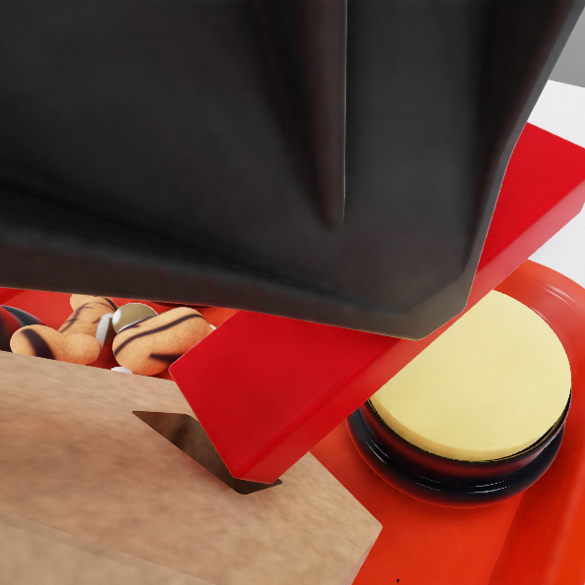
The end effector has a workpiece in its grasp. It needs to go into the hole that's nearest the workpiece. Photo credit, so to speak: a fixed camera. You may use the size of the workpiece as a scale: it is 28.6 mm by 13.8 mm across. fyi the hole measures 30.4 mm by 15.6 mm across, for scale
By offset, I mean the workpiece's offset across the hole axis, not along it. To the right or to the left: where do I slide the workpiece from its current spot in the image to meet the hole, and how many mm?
To the right, 1 mm
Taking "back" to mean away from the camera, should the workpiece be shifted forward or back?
back
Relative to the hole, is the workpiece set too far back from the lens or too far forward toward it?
Too far forward toward the lens, 3 mm.
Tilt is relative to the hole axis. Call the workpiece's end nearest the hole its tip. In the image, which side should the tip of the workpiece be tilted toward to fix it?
Right
